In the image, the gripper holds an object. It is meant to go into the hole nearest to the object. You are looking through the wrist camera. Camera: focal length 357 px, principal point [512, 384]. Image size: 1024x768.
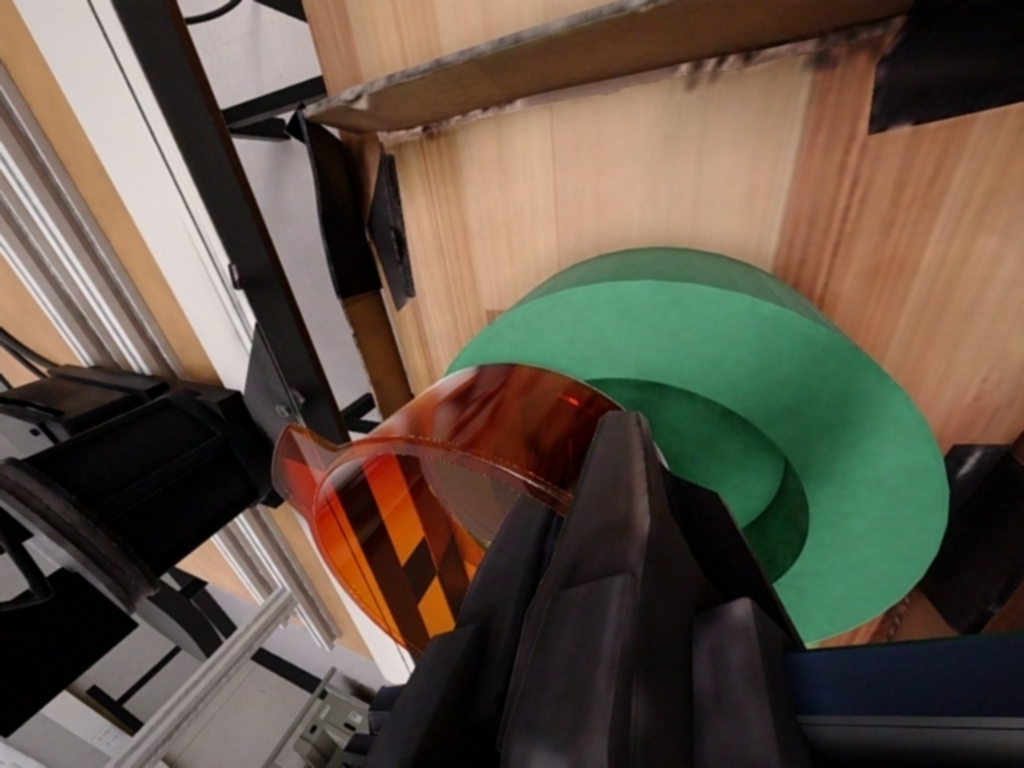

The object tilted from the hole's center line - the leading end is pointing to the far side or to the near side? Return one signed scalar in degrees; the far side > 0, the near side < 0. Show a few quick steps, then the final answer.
If it were straight, the object would be seen about 48° from end-on
It's seen about 48° from end-on
Its rear end leans 48 - 48 = 0°
Answer: 0

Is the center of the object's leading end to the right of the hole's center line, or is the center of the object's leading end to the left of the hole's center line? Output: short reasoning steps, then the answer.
Leading end at [529, 480], hole at [623, 509]
Gap along the axis ≈ 2.2 mm
Pushed straight in, it lands at [531, 475]
Its miss has a component of 97.4 px left
Scale that way ≈ 3.58 px/mm
Offset = 97.4 / 3.58 = 27.2 mm
Answer: left
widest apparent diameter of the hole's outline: 327 px
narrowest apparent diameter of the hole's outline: 217 px
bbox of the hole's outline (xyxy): [489, 378, 808, 607]
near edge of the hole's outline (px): [676, 386]
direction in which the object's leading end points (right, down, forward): [0.36, -0.47, 0.81]
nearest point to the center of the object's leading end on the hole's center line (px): [622, 515]
